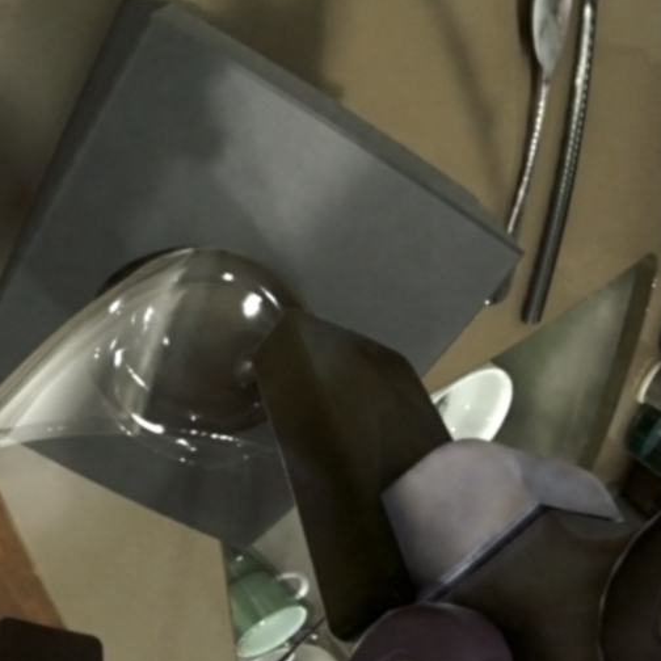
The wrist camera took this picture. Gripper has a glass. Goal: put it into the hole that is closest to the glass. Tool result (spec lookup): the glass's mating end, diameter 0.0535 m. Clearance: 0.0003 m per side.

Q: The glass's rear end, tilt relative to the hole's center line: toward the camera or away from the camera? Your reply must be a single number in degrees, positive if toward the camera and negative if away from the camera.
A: -0.5

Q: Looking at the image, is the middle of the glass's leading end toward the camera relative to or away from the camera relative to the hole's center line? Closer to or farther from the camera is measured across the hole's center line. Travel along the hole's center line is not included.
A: Toward

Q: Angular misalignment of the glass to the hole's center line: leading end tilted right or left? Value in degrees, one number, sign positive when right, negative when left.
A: +0.9

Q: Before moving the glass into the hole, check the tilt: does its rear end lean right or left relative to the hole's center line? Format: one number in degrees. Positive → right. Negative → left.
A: -0.9

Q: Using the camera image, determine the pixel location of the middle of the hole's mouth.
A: (195, 352)

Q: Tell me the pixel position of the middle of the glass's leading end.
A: (208, 335)

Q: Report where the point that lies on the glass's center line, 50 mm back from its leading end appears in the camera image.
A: (183, 499)

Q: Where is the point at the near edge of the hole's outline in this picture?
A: (207, 247)

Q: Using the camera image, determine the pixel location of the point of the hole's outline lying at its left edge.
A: (80, 337)

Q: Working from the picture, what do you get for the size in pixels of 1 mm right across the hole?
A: 4.3

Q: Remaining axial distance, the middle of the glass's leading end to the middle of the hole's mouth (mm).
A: 2.5 mm

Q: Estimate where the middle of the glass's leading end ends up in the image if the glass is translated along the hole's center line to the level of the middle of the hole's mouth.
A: (208, 329)

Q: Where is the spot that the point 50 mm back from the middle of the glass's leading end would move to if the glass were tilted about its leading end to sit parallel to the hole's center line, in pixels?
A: (188, 497)
